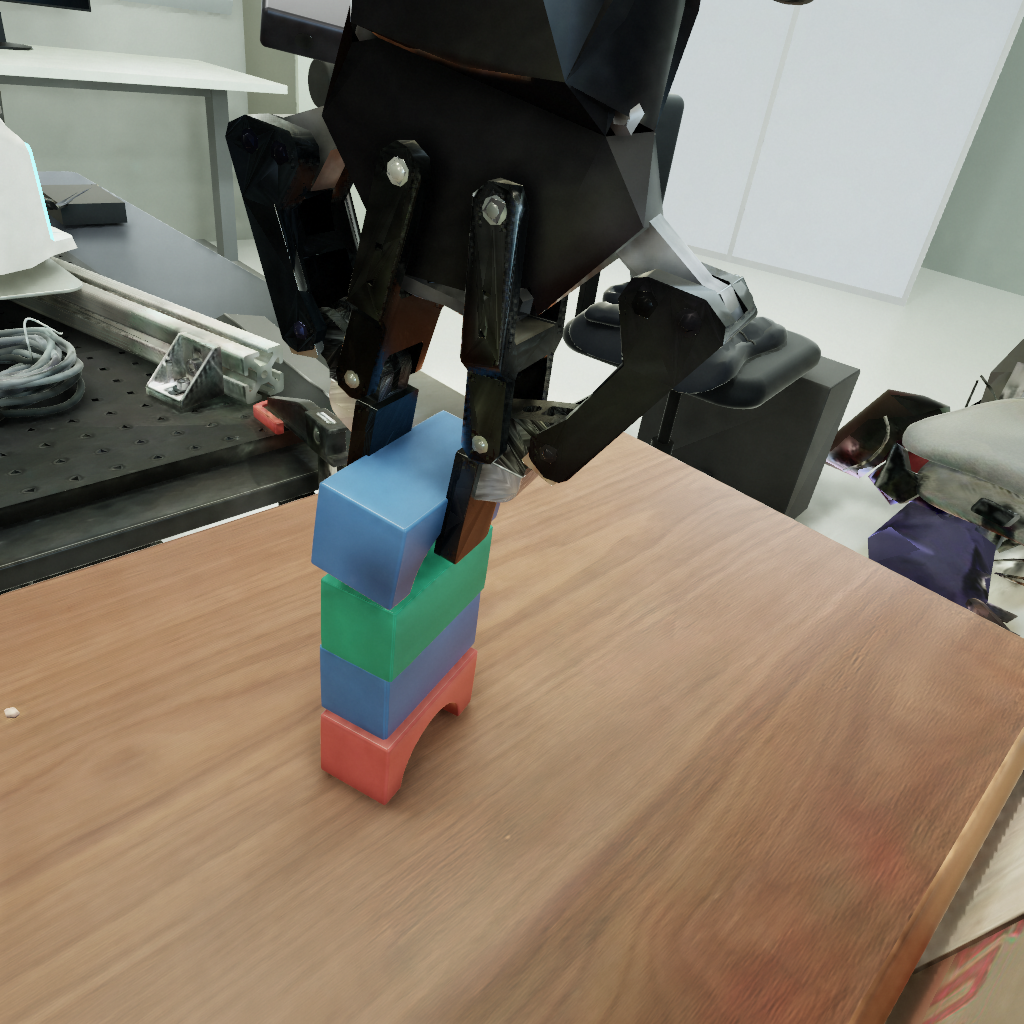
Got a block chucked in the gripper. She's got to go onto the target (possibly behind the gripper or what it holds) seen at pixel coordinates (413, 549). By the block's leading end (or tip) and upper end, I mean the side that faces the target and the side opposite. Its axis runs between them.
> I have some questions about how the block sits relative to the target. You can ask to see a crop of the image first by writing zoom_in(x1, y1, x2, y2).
zoom_in(180, 400, 550, 770)
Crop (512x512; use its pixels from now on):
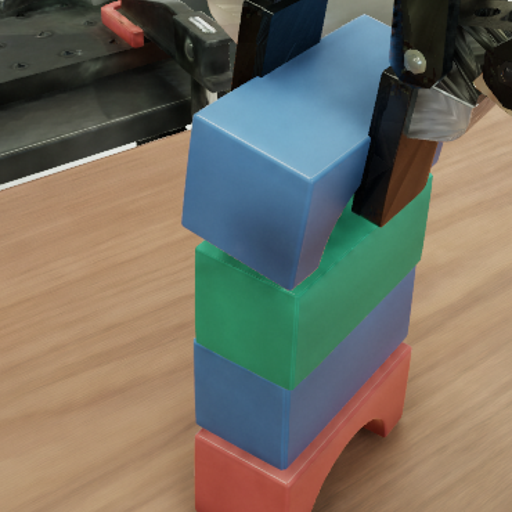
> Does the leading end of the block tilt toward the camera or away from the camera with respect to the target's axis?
away
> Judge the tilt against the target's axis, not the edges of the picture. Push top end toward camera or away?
away
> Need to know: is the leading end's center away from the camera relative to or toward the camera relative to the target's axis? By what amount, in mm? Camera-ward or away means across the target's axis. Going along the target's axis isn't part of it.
toward, 6.7 mm
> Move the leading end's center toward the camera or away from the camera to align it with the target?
away
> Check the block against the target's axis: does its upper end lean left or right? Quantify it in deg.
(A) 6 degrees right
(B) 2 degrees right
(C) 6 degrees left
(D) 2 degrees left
A
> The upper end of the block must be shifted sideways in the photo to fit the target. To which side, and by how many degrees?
Left, 6°
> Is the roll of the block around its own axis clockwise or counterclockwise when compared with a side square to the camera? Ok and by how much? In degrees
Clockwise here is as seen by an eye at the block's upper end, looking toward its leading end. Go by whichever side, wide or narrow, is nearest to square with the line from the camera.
clockwise, 29 degrees
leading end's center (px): (319, 192)
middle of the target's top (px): (322, 207)
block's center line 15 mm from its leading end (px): (329, 140)
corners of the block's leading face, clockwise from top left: (178, 226), (342, 111), (438, 163), (290, 294)
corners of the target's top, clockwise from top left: (190, 246), (342, 135), (436, 173), (298, 298)
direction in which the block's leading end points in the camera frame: [-0.23, 0.78, 0.58]
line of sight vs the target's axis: 54 degrees
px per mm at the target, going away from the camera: 2.5
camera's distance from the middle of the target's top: 24.9 cm
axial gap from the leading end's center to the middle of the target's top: 8.9 mm
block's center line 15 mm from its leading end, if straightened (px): (322, 136)
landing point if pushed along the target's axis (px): (317, 224)
